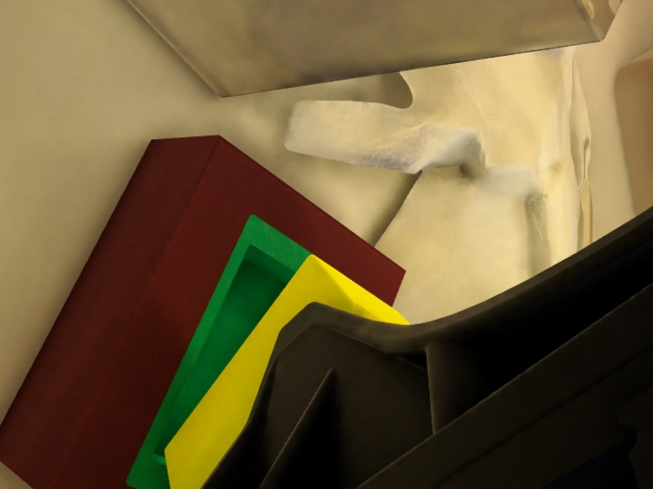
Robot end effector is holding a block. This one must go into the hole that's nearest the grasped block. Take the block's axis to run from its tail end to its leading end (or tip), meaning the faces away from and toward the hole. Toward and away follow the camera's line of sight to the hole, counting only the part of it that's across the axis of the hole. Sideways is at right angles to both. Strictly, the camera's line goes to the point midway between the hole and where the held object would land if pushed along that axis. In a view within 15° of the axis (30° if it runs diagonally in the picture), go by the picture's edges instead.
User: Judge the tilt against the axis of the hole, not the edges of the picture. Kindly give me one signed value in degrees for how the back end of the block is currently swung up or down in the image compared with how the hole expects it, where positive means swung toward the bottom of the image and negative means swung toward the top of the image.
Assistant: +21°

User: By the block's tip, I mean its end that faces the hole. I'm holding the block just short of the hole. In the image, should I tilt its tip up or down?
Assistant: Down

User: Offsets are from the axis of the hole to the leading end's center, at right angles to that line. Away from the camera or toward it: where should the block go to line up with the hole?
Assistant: Away from it

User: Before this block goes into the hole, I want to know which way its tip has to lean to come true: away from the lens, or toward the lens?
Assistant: Toward the lens

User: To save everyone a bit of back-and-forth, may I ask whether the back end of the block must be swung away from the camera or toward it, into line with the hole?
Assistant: Away

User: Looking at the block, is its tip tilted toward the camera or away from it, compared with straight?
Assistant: away

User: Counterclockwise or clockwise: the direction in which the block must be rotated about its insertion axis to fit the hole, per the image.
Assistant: counterclockwise
